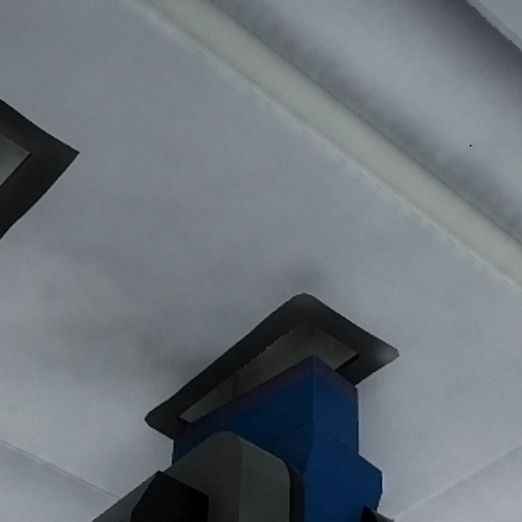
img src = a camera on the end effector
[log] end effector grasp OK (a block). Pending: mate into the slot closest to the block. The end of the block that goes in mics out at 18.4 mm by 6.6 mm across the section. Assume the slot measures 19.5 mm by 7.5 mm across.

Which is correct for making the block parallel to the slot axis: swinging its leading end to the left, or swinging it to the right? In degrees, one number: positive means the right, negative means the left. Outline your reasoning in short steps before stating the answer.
Leading end at [263, 411]
10 mm back along its center line: [259, 495]
If it were straight, that would be at [261, 493]
The difference has a component of 1.9 px to the left
At about 10.85 px/mm, that's 1.9 / 10.85 = 0.2 mm
Its tail end leans asin(0.2 / 10) = 1° that way, so its leading end points to the right
Final answer: -1
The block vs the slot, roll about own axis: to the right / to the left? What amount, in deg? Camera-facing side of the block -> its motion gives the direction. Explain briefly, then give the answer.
Across its leading end, its midline runs from [196, 447] to [336, 371]
Matched to the slot, that would run from [204, 452] to [328, 365]
So it's rolled about 7° to the right
Final answer: right, 7 deg
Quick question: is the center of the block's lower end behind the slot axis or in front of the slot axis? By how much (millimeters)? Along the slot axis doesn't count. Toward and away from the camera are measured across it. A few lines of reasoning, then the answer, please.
Leading end at [263, 411], slot at [265, 388]
Gap along the axis ≈ 1.2 mm
Pushed straight in, it lands at [264, 401]
Its miss has a component of 12.8 px away from the viewer
Scale that way ≈ 6.74 px/mm
Offset = 12.8 / 6.74 = 1.9 mm
Final answer: behind, 1.9 mm
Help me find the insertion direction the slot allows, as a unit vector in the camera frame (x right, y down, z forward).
[0.01, -0.76, 0.65]
